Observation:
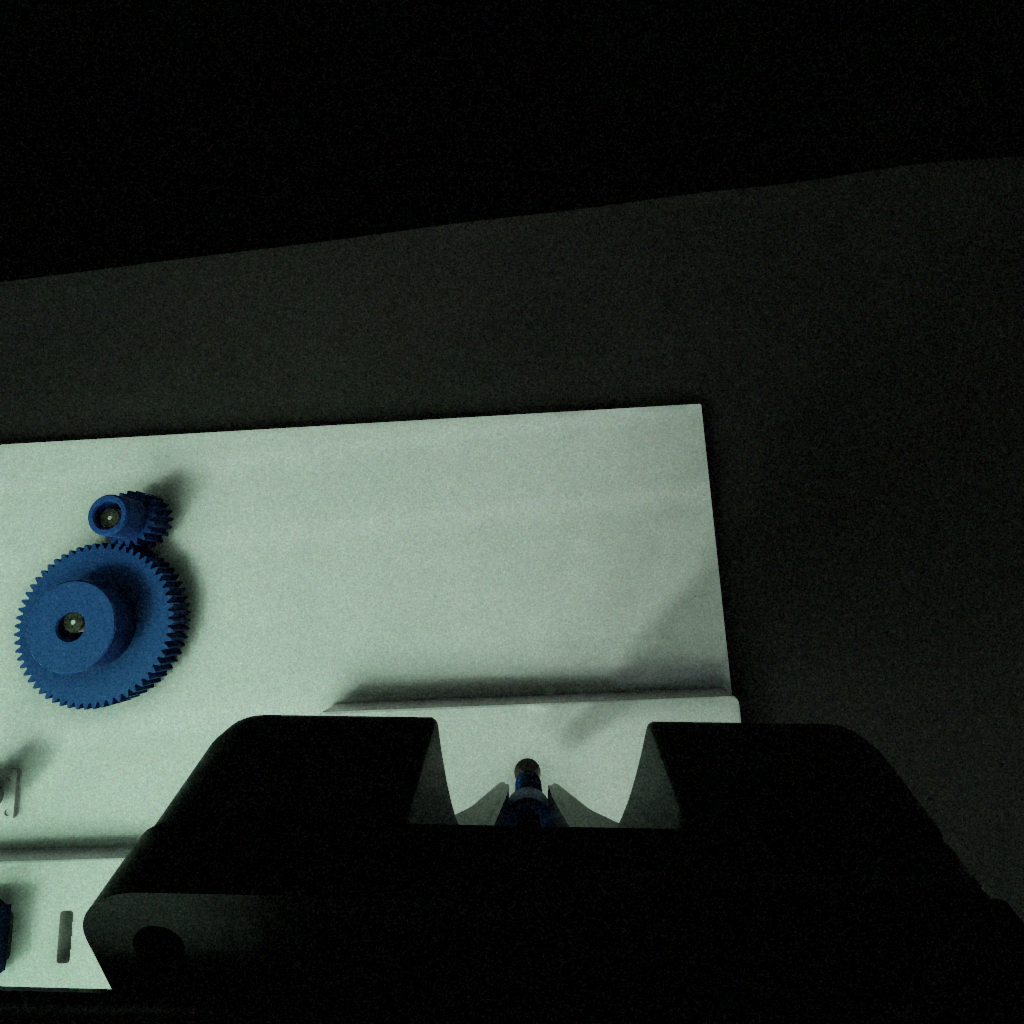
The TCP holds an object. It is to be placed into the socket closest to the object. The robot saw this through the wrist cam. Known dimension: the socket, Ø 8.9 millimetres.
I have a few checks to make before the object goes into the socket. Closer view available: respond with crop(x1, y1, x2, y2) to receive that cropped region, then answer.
crop(480, 740, 580, 840)
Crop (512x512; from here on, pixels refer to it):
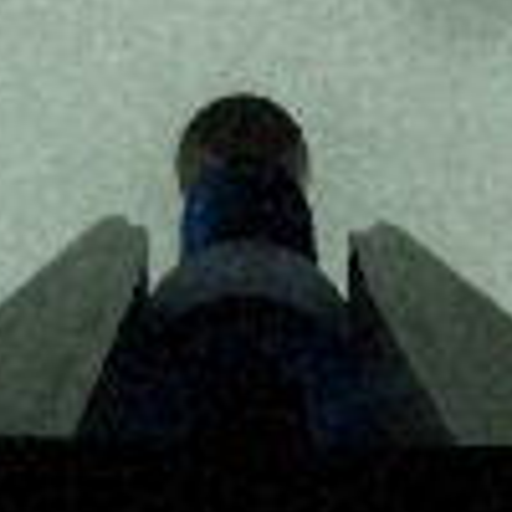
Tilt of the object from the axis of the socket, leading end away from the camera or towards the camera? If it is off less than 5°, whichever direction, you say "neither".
neither
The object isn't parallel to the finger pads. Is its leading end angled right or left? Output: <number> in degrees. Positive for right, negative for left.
1
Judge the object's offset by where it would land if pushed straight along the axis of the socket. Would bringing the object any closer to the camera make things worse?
Yes
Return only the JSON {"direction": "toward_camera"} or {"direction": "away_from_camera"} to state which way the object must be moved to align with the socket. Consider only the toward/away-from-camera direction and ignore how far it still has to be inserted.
{"direction": "away_from_camera"}
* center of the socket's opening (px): (243,165)
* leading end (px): (246,224)
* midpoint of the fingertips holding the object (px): (236,290)
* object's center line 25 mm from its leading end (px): (243,396)
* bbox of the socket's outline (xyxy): [177, 94, 310, 236]
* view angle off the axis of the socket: 18°
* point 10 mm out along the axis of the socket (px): (241,217)
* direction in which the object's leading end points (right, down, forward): [0.04, 0.15, 0.99]
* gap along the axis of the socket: 17.6 mm
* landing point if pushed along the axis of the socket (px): (249,132)
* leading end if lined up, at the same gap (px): (240,261)
